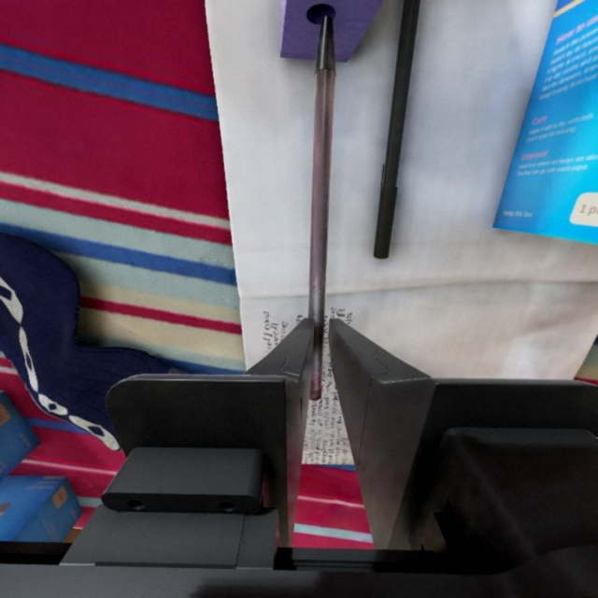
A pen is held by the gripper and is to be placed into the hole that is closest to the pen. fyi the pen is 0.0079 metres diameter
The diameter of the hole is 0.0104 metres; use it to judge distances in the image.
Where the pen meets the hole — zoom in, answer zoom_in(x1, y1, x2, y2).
zoom_in(230, 0, 400, 170)
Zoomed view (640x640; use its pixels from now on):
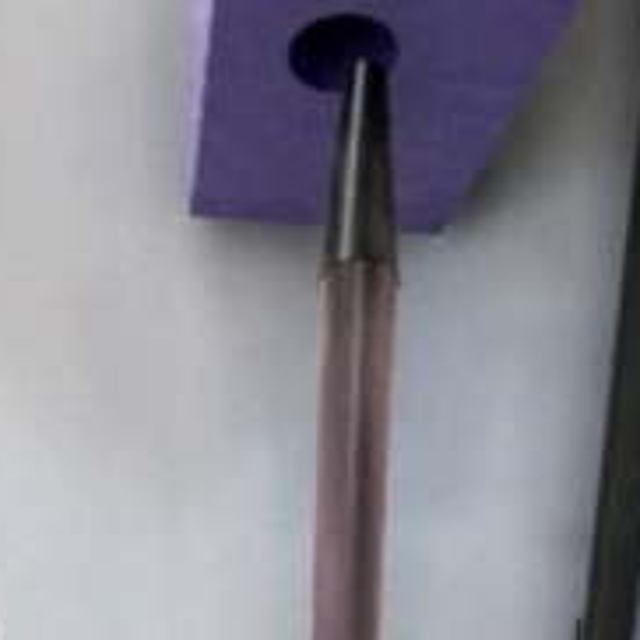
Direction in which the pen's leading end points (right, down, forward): [0.02, -0.97, -0.23]
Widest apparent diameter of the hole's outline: 113 px
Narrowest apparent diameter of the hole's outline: 79 px
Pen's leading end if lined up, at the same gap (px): [342, 90]
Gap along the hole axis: 0.0024 m

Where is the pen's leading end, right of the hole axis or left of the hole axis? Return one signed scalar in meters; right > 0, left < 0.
0.0022

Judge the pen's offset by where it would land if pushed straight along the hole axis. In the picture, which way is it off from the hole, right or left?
right

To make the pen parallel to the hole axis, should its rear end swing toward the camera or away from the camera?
Away

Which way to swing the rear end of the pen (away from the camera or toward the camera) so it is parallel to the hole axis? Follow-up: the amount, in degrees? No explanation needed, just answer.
9 degrees away
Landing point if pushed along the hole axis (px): [367, 30]
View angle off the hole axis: 63 degrees

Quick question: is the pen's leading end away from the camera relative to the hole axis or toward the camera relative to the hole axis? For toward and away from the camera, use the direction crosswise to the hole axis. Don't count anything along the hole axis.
Toward

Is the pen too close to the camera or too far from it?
Too close
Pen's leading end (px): [366, 66]
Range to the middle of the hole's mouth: 13.2 cm
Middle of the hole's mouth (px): [342, 55]
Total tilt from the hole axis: 9 degrees
